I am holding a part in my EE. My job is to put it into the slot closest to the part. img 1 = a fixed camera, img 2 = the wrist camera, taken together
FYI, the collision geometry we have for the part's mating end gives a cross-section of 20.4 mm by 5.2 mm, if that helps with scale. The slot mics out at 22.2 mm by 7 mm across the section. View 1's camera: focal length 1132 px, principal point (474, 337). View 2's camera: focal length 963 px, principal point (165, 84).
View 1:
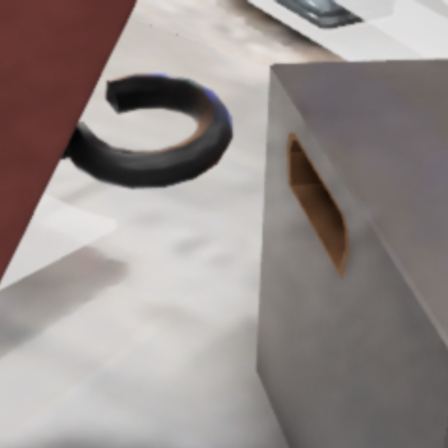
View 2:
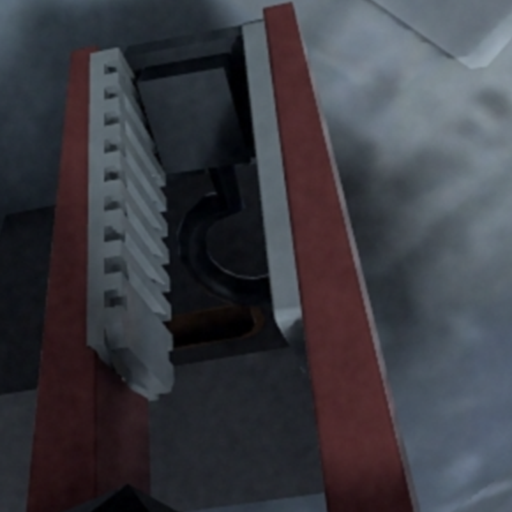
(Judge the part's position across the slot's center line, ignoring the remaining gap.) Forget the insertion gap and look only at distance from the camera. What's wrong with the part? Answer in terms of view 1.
Too far from the camera.

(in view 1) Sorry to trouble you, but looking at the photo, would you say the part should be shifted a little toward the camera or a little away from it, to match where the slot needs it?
toward

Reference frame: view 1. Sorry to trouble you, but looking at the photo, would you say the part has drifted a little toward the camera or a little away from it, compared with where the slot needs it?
away

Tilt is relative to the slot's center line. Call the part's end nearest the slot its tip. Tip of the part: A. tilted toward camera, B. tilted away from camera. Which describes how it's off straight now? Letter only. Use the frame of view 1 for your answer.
A

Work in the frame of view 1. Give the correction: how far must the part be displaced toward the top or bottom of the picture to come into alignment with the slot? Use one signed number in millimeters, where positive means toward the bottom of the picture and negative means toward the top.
+10.7 mm

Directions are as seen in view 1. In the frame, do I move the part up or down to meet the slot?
down

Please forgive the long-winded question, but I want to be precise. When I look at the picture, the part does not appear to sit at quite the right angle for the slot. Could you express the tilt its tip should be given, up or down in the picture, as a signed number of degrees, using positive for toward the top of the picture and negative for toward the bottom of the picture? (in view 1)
-6°

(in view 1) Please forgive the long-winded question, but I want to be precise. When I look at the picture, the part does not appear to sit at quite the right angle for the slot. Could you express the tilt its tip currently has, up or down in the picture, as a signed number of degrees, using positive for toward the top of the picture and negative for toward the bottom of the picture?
+6°

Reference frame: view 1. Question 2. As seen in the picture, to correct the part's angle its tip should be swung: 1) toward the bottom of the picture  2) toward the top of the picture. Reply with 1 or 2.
1
